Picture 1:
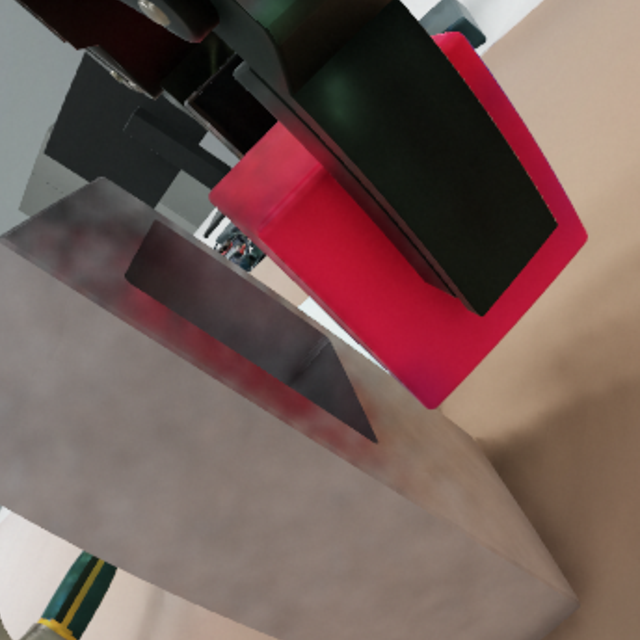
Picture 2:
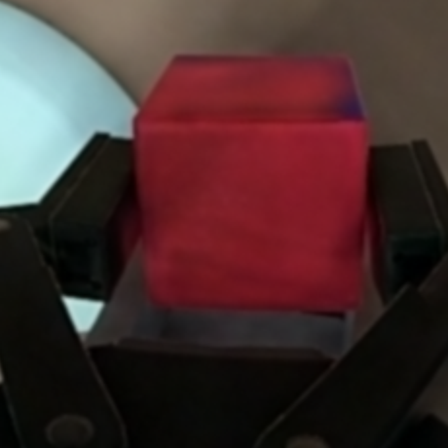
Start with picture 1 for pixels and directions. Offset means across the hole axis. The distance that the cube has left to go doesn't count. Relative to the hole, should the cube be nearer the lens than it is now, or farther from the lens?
Nearer
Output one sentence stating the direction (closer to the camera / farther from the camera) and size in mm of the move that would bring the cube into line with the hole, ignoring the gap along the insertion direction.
Move it 2.5 mm closer to the camera.
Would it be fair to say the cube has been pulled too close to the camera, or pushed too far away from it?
pushed
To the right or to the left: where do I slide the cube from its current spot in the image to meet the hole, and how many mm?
To the left, 6.7 mm
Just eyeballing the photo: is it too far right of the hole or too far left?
It's too far right.
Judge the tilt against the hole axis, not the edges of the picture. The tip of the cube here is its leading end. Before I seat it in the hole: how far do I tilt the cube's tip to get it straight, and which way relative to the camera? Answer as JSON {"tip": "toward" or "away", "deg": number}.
{"tip": "away", "deg": 10}
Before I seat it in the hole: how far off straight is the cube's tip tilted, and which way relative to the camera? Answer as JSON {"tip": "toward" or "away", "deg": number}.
{"tip": "toward", "deg": 10}
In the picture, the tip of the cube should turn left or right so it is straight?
right
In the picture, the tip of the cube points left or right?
left
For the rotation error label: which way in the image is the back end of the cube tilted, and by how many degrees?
Right, 6°
